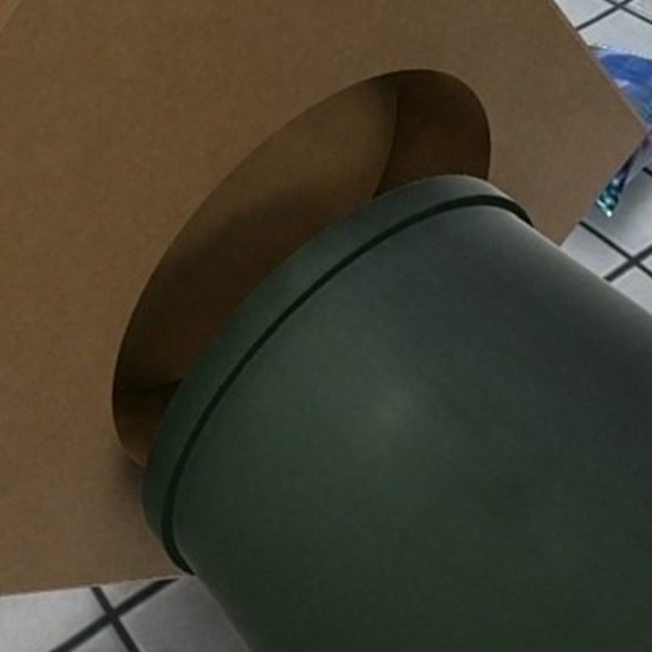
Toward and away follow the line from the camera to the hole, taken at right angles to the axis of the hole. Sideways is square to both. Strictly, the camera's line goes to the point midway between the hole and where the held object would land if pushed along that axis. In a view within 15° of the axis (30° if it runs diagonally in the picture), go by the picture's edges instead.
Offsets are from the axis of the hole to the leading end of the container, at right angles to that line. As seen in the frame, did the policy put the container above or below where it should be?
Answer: Below

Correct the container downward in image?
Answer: No

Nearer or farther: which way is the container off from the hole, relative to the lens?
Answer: Farther

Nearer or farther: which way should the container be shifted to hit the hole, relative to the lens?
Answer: Nearer

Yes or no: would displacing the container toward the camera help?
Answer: Yes
